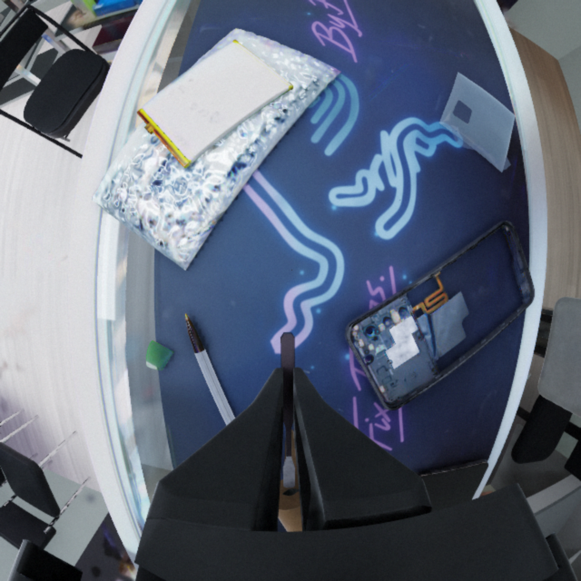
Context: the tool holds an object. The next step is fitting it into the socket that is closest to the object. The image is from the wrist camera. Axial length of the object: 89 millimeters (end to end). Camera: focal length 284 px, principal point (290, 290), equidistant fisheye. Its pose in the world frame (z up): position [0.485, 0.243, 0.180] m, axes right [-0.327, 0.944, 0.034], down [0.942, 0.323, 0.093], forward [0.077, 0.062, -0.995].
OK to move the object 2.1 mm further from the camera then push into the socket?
Not yet. That move goes the wrong way. Tilt the object's back end 16° to the left and 10° further from the camera, pivoting on its leading end. Move the object 2.1 mm nearer to the camera. Then slide it straight in.
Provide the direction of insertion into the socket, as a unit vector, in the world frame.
[0.79, 0.61, 0.00]
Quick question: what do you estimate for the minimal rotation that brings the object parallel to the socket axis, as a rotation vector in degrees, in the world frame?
[3, -4, 18]
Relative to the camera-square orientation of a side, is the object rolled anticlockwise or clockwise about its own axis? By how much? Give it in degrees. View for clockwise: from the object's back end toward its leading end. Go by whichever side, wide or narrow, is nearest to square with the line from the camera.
Can't tell exactly from this view: probably between 25° clockwise and 6° anticlockwise. I'd look again from closer, or from another side.
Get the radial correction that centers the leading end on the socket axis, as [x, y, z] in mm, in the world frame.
[-0.1, 0.2, 2.1]
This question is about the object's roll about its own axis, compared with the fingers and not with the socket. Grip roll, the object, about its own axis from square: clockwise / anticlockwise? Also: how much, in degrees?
Hard to tell from this view: probably between 21° clockwise and 11° anticlockwise. A closer look or another angle would help.
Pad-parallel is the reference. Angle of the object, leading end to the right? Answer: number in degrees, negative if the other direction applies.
0
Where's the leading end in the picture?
(289, 487)
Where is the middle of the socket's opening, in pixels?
(290, 492)
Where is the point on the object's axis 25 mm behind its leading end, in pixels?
(288, 455)
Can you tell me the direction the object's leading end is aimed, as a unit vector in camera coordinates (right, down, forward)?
[0.00, 0.98, 0.17]
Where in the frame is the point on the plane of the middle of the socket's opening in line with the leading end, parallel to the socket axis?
(290, 489)
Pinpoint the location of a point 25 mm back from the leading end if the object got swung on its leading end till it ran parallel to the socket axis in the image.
(272, 455)
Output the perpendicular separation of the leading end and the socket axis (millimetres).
2.1
